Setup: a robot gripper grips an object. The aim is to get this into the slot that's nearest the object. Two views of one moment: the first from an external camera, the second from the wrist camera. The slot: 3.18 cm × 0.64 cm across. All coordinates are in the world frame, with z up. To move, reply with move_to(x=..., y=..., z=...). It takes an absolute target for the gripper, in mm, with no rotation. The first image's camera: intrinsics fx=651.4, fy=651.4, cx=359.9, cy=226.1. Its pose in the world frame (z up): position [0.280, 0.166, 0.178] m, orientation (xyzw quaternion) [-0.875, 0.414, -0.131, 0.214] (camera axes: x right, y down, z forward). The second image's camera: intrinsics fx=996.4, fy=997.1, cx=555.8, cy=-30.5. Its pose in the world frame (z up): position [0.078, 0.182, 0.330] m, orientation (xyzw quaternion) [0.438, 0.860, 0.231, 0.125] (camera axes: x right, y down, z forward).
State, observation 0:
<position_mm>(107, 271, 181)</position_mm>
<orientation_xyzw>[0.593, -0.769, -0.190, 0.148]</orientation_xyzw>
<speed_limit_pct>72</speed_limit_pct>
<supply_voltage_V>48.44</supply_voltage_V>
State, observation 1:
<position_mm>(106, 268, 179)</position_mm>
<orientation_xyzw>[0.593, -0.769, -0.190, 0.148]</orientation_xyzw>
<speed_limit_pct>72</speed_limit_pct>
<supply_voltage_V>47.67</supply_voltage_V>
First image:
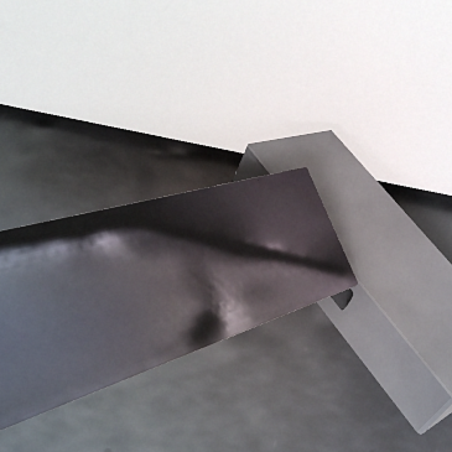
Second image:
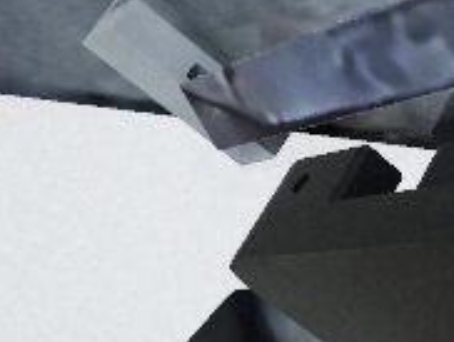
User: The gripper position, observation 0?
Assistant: (107, 271, 181)

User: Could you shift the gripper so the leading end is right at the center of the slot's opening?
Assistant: move_to(x=103, y=272, z=167)

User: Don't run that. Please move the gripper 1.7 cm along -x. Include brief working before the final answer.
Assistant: Now at (106, 268, 179)
Move by (-17, 0, 0)
x: 106 - 17 = 89
y: 268 + 0 = 268
z: 179 + 0 = 179
Final answer: move_to(x=89, y=268, z=179)
